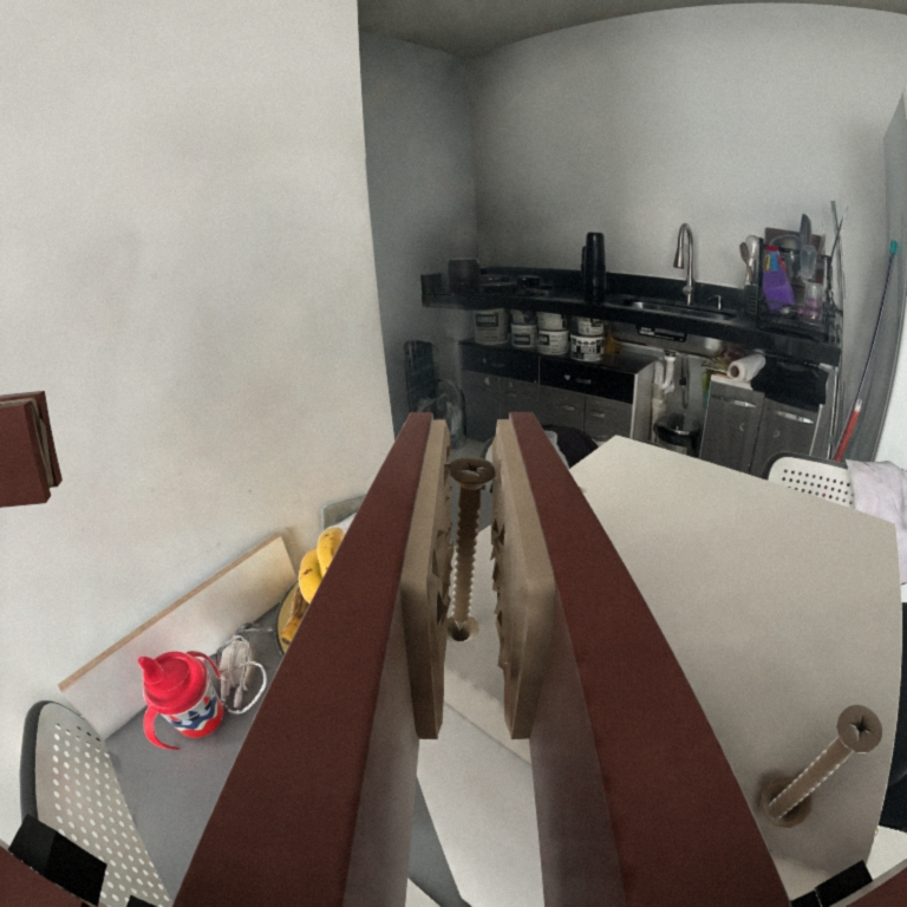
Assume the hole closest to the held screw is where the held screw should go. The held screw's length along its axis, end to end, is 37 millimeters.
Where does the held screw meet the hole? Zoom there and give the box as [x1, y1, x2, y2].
[340, 490, 550, 700]
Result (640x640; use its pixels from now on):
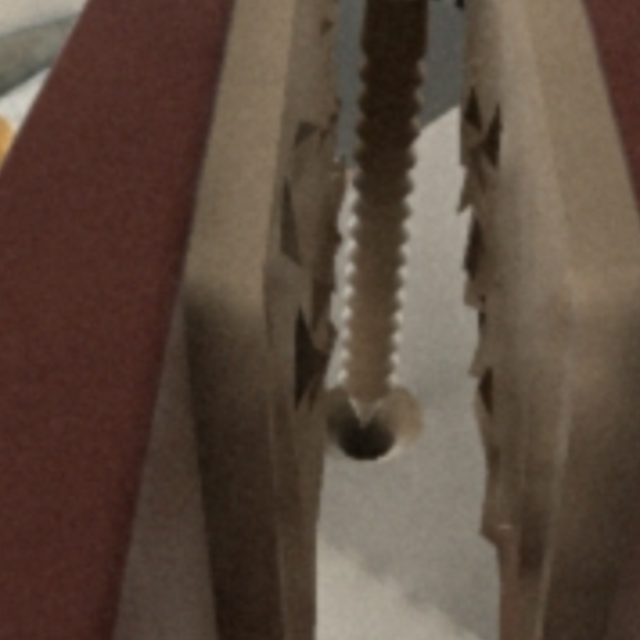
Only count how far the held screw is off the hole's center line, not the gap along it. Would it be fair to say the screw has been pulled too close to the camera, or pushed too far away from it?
pulled
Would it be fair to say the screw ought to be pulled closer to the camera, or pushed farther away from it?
pushed
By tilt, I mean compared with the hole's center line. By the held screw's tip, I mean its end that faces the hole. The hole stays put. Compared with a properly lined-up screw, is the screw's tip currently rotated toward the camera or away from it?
The tip is rotated 2° away from the camera.
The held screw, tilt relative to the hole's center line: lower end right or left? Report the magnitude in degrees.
left, 6°
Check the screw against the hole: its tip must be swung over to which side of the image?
Right
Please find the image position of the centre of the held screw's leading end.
x=363, y=429
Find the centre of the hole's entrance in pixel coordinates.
x=365, y=420
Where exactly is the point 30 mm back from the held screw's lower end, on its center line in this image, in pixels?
x=394, y=45
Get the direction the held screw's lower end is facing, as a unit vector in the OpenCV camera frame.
[-0.04, 0.88, 0.46]
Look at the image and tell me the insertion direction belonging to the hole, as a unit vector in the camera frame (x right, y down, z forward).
[0.06, 0.90, 0.44]
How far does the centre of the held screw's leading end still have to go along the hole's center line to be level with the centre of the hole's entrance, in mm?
1.2 mm
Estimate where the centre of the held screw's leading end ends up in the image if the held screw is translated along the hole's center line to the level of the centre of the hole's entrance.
x=364, y=441
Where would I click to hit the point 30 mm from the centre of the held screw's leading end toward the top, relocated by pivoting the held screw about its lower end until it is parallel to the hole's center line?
x=330, y=36
